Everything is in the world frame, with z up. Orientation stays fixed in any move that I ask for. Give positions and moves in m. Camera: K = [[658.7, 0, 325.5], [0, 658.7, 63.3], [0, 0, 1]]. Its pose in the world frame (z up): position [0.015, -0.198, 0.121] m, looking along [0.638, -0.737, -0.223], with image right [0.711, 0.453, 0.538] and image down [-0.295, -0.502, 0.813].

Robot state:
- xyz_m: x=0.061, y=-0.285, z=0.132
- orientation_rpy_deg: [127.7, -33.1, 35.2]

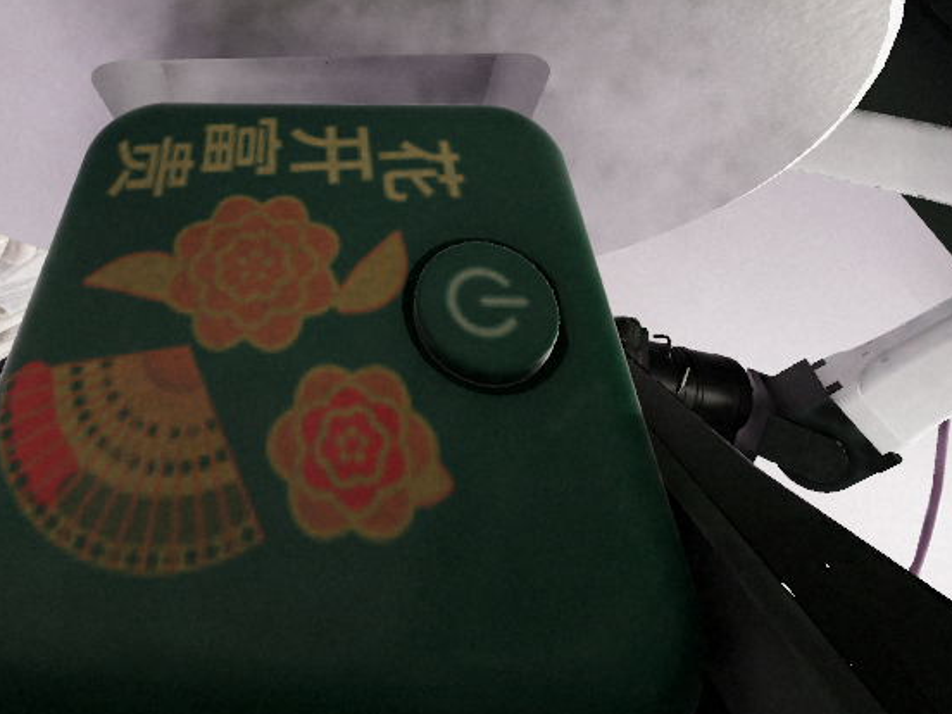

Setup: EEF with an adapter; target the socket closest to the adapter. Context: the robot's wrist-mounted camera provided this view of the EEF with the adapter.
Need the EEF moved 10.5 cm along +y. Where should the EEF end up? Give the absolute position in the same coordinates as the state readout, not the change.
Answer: x=0.061, y=-0.180, z=0.132
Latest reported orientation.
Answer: [127.7, -33.1, 35.2]
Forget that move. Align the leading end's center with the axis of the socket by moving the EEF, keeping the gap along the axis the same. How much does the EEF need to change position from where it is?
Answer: x=-0.001, y=0.001, z=-0.001
